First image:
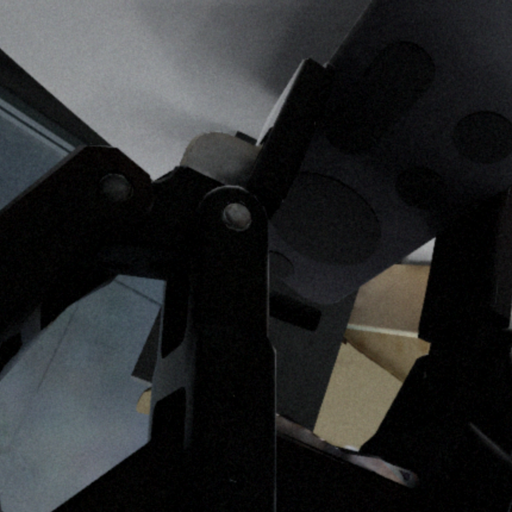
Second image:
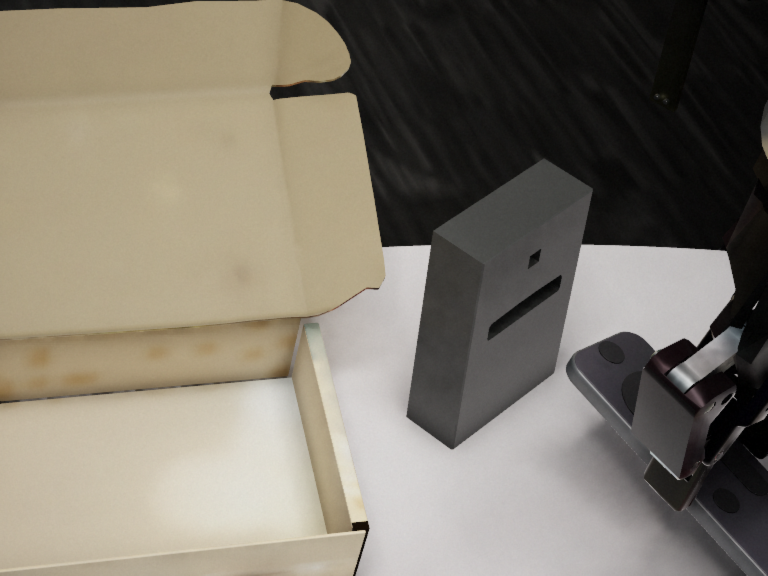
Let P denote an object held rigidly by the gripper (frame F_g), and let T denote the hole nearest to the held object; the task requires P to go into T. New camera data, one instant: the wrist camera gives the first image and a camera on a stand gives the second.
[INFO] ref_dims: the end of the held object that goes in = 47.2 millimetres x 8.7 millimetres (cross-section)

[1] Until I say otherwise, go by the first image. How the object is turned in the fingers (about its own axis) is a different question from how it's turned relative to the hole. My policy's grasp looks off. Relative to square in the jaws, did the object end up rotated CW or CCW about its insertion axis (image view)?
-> CW
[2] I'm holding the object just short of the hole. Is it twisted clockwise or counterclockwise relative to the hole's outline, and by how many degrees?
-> Clockwise, 11 degrees.
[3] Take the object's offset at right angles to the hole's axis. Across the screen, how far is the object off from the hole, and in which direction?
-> 4.9 mm to the left
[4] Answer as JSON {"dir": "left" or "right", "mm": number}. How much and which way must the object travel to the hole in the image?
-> {"dir": "right", "mm": 4.9}
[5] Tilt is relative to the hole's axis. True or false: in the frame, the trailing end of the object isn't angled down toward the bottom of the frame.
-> True
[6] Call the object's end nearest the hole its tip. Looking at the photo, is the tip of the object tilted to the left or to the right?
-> To the left.
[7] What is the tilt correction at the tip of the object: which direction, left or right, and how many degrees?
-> Right, 10°
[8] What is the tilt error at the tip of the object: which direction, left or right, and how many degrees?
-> Left, 10°
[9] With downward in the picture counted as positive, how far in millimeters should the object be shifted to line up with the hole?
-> +5.0 mm
